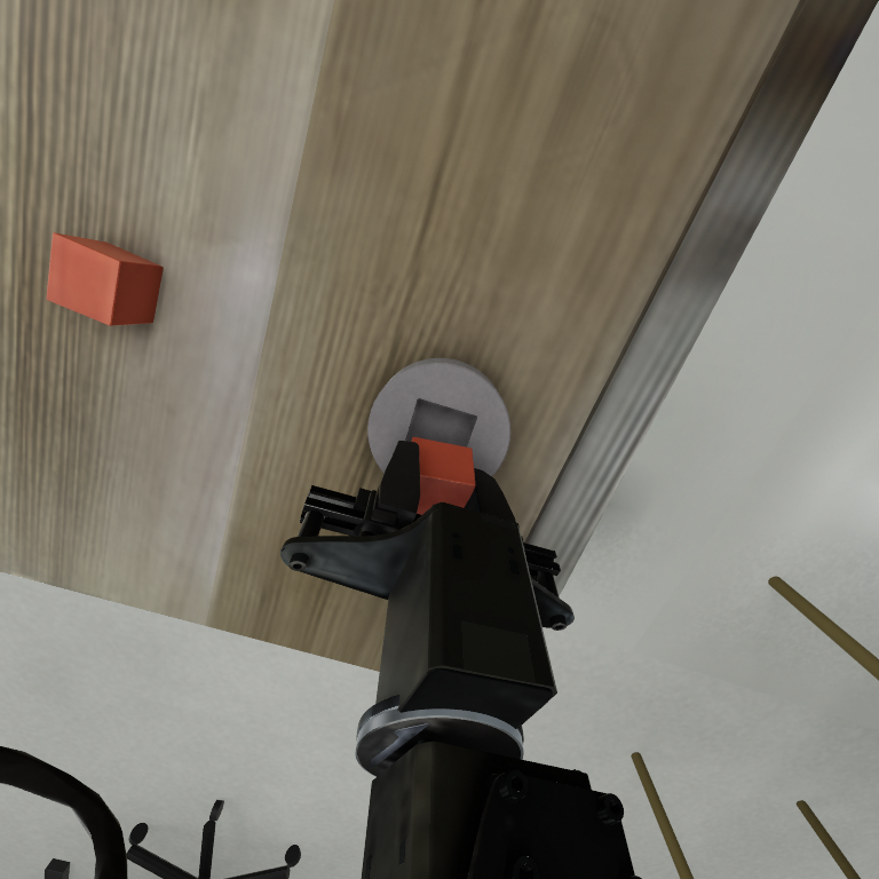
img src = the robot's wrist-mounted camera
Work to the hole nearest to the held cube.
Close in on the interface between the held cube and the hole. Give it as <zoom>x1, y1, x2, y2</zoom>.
<zoom>350, 330, 570, 550</zoom>
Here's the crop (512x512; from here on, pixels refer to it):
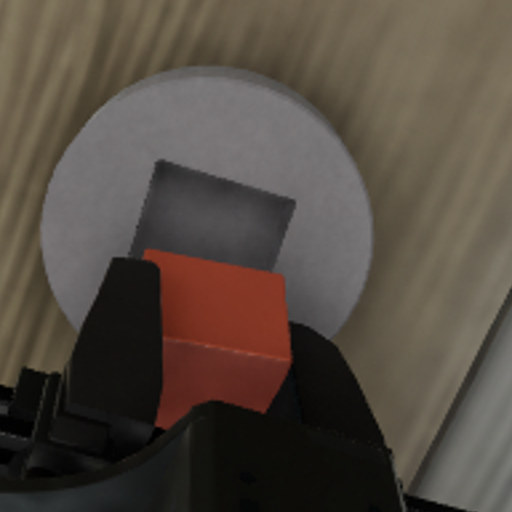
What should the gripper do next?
Tilt the held cube's rear end 15° toward the camera, pivoting on its leading end. Roll it 4° clockwise, as seen from its rear end. Move the held cube 12 mm toward the camera. Then push it straight in.
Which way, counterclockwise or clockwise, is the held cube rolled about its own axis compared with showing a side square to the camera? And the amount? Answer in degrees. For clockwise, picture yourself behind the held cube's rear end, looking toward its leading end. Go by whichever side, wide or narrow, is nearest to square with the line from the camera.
11° clockwise
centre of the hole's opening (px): (206, 244)
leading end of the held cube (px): (200, 314)
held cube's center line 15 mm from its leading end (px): (198, 359)
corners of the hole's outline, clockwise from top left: (157, 158), (297, 200), (253, 325), (119, 287)
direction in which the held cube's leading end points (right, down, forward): [0.02, -0.56, 0.83]
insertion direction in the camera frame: [0.02, -0.33, 0.95]
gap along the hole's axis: 10 mm
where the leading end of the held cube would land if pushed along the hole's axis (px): (201, 297)
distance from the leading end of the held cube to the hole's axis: 12 mm
